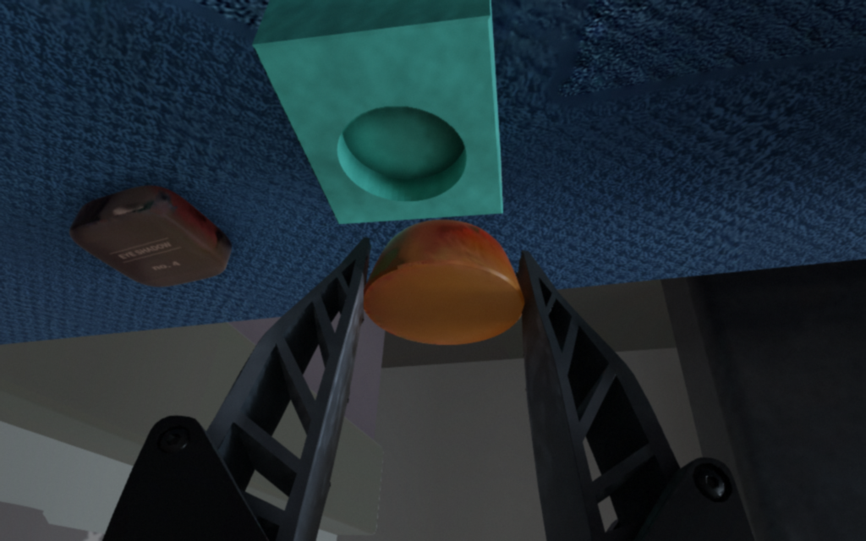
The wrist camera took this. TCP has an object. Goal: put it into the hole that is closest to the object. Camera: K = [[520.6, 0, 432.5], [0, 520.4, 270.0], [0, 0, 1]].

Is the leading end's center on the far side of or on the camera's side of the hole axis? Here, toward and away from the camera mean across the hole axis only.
Far side
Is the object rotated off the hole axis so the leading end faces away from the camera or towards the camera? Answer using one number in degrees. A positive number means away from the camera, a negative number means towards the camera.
1
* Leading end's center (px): (444, 255)
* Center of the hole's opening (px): (402, 158)
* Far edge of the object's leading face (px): (440, 286)
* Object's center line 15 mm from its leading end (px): (442, 303)
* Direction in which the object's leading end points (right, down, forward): [0.04, -0.82, 0.57]
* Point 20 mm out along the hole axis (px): (396, 210)
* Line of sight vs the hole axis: 45°
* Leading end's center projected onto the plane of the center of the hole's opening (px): (447, 164)
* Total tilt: 1°
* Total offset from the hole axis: 14 mm
